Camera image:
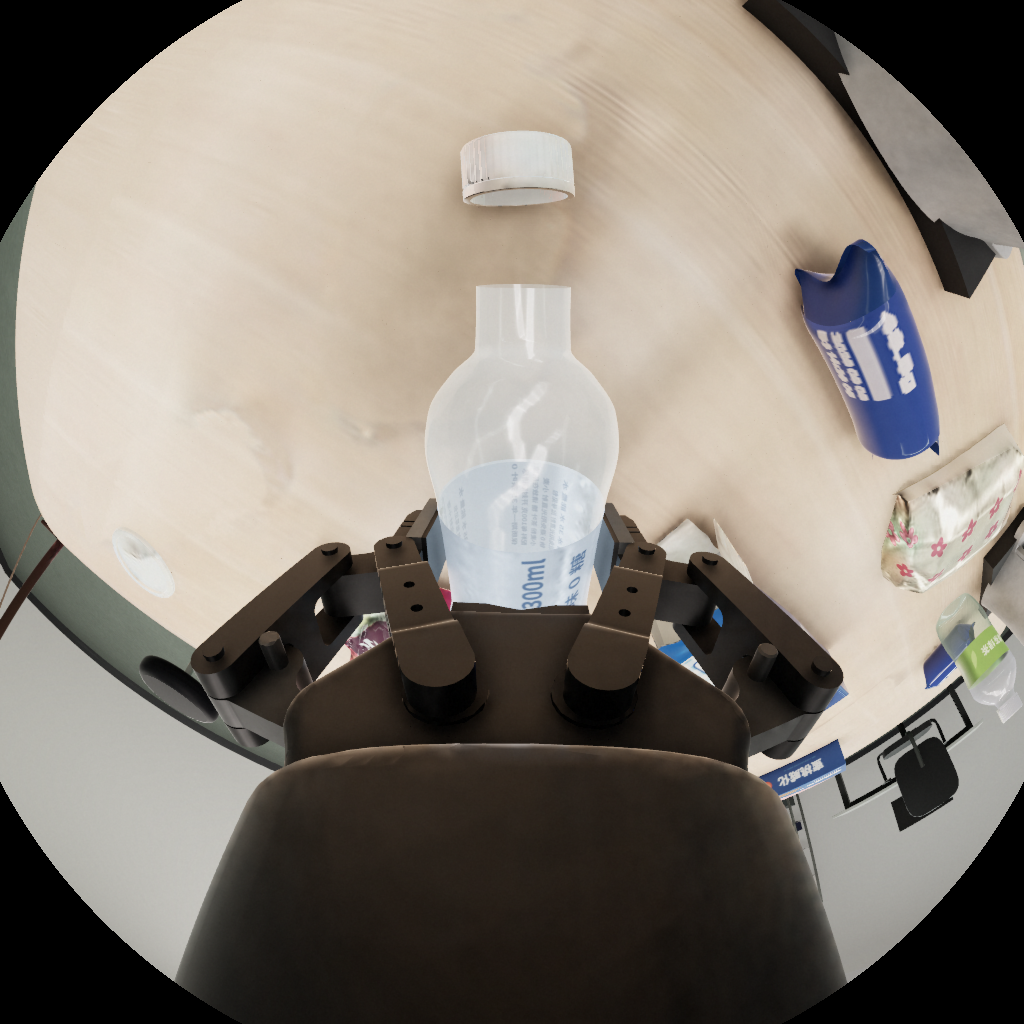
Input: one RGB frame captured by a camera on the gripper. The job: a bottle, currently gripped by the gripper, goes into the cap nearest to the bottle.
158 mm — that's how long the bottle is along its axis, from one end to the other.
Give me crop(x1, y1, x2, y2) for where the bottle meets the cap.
crop(320, 90, 890, 660)
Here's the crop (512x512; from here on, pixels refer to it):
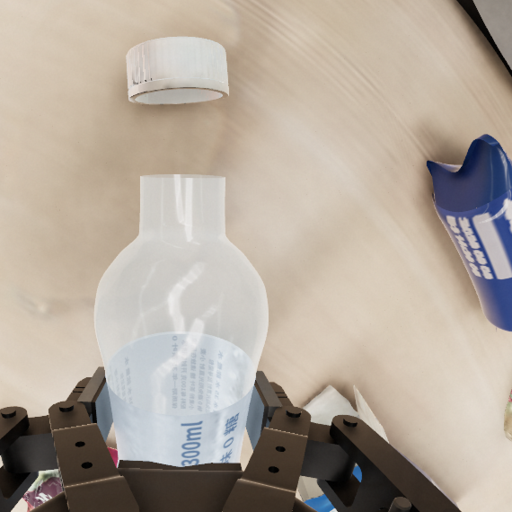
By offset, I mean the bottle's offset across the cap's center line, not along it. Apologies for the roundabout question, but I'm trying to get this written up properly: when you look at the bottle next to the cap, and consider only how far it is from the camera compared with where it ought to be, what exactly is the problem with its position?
It's too close to the camera
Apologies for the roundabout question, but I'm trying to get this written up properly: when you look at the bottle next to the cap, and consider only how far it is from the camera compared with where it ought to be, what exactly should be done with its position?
Move it farther from the camera
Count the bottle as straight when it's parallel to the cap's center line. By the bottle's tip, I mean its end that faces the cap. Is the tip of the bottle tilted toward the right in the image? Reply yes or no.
yes
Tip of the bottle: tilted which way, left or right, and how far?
3.4° to the right
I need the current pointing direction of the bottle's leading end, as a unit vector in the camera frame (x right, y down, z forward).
[0.00, -0.82, -0.57]
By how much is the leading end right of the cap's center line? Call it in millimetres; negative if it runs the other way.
0
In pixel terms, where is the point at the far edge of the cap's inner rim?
[179, 103]
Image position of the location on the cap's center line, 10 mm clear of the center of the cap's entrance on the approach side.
[180, 125]
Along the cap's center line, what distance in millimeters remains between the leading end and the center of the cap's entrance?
27 mm
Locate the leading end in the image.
[182, 175]
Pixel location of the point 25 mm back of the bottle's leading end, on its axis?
[182, 252]
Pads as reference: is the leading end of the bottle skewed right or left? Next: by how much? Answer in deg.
0.8° left
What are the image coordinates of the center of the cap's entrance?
[178, 96]
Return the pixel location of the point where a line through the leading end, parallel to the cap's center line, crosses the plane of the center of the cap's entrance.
[177, 91]
